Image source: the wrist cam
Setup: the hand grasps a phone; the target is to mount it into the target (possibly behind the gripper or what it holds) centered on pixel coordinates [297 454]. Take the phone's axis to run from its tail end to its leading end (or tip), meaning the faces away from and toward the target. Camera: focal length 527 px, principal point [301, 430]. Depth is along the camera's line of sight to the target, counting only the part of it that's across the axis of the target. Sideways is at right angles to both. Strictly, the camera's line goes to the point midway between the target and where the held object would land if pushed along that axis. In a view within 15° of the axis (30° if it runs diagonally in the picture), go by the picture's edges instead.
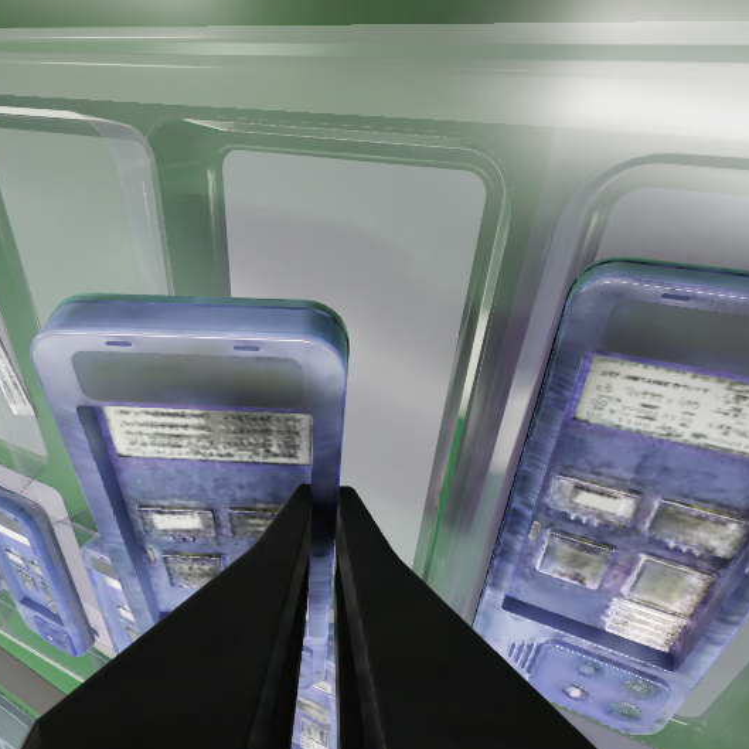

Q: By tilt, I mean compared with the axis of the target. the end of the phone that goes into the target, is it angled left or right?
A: left

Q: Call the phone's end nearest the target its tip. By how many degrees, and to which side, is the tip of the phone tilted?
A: 23.4° to the left

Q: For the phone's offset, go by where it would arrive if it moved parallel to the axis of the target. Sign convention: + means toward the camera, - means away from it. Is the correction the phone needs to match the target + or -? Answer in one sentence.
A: The correction is +.

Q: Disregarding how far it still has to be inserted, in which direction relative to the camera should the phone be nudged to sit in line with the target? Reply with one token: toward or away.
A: toward
